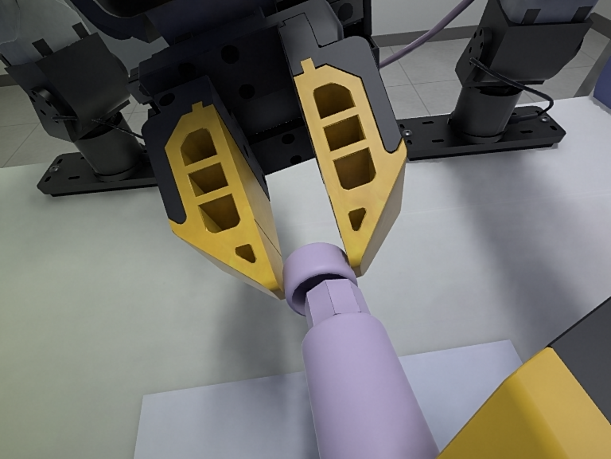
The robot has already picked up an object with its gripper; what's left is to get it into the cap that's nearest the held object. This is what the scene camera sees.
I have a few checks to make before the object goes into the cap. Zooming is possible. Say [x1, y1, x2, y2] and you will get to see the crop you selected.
[210, 220, 440, 450]
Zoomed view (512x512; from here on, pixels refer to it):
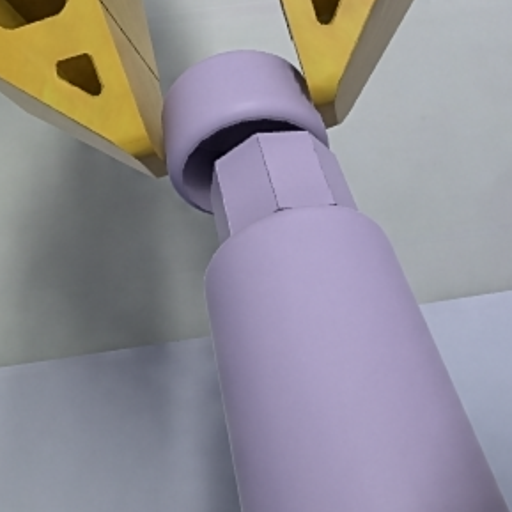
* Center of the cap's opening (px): (252, 169)
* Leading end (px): (272, 175)
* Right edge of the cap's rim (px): (320, 151)
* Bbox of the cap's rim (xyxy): [182, 119, 319, 215]
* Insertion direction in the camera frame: [-0.15, -0.59, 0.79]
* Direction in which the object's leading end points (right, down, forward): [-0.17, -0.58, 0.79]
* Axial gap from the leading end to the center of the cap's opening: 1.4 mm
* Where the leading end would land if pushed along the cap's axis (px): (270, 167)
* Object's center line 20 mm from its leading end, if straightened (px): (314, 322)

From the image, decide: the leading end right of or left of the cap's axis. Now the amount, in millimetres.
2.3 mm right

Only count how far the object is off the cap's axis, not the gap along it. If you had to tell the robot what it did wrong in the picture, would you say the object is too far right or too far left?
I'd say it's too far right.

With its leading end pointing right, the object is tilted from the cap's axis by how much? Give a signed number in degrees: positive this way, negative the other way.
-1

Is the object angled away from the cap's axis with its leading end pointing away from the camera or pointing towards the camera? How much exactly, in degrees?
0 degrees
